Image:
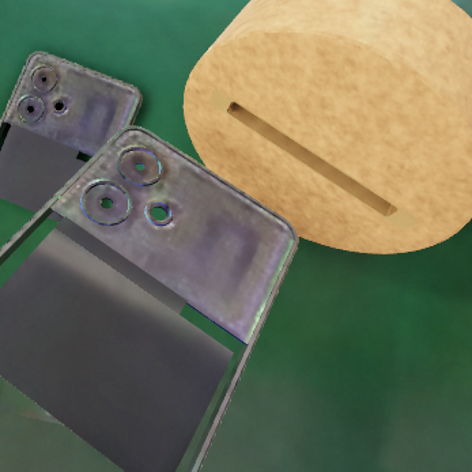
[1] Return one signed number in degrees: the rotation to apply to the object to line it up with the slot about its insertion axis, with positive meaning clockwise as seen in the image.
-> 2
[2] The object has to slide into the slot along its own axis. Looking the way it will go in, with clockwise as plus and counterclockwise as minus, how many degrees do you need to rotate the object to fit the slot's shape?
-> +2°
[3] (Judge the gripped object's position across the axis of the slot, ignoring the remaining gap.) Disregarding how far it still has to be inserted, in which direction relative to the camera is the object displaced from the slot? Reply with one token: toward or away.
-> toward
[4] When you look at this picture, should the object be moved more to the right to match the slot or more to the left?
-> right
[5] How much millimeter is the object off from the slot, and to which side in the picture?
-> 27.9 mm to the left
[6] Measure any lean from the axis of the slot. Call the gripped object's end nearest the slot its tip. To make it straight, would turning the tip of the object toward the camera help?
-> Yes
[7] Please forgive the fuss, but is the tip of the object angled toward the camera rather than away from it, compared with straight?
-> No
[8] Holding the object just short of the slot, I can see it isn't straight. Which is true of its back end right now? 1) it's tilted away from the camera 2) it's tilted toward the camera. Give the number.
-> 2
